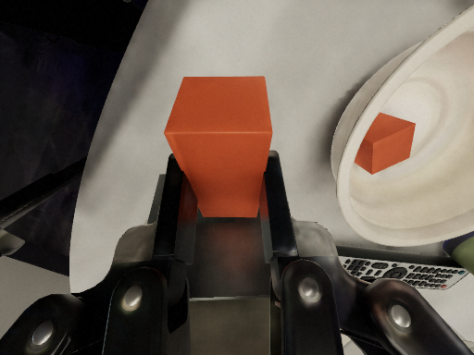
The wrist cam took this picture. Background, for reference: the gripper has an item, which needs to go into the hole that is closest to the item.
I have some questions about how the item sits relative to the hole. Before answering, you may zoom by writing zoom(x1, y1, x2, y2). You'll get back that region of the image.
zoom(120, 80, 300, 260)
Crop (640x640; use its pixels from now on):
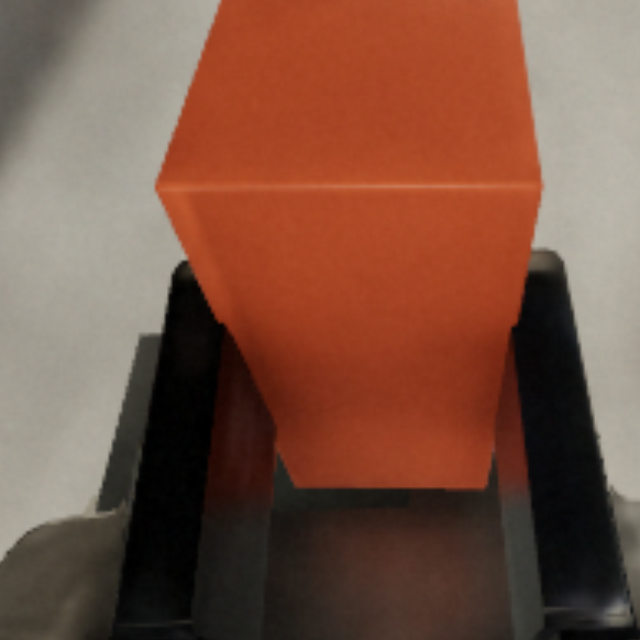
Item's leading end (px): (393, 404)
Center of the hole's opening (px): (321, 426)
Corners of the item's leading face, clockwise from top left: (314, 330), (479, 331), (487, 490), (293, 488)
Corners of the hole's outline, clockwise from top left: (245, 357), (405, 351), (410, 506), (224, 514)
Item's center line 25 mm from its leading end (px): (384, 311)
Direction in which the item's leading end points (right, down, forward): [0.02, 0.56, 0.83]
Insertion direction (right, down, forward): [0.02, 0.56, 0.83]
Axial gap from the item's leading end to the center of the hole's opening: 8.1 mm
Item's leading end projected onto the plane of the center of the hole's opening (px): (395, 426)
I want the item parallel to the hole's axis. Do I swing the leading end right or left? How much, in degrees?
0°
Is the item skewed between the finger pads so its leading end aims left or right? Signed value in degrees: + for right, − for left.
-1
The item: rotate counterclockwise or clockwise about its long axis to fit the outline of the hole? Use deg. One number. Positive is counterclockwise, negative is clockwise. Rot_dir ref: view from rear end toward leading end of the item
3
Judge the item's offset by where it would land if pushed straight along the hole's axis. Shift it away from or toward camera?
Away
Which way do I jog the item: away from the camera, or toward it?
away
